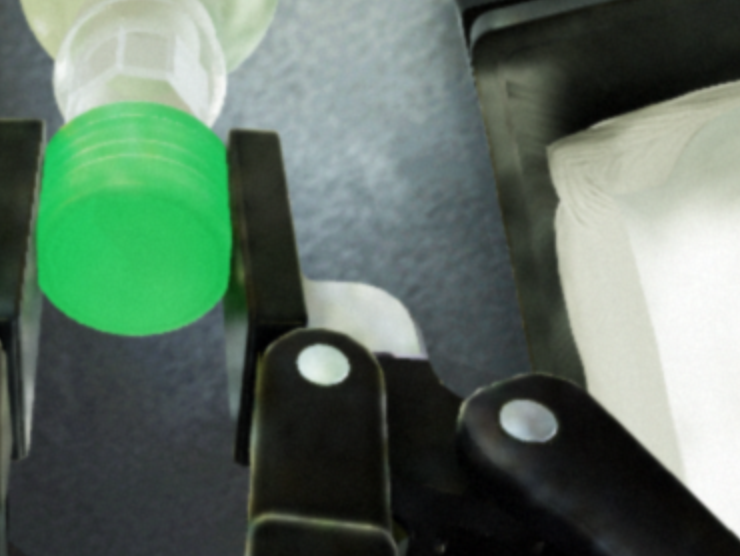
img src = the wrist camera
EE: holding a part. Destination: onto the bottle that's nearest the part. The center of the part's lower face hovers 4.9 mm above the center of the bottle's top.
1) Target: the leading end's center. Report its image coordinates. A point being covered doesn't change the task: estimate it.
(137, 172)
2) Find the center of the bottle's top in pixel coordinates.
(135, 132)
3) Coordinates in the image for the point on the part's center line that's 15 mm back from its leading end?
(133, 248)
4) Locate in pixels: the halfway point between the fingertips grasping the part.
(133, 180)
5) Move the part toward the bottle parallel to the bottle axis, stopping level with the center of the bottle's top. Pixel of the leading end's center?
(138, 156)
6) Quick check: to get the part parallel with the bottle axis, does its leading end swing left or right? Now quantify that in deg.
Right, 0.8°
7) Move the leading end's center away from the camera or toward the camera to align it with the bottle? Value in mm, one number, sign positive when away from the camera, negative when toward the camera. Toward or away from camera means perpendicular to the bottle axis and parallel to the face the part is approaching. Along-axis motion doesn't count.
-3.5
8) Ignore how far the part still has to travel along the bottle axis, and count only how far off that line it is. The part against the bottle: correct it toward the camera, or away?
toward the camera
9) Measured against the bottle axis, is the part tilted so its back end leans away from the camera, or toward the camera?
Away
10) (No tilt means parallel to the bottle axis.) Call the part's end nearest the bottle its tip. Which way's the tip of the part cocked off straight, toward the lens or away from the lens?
Toward
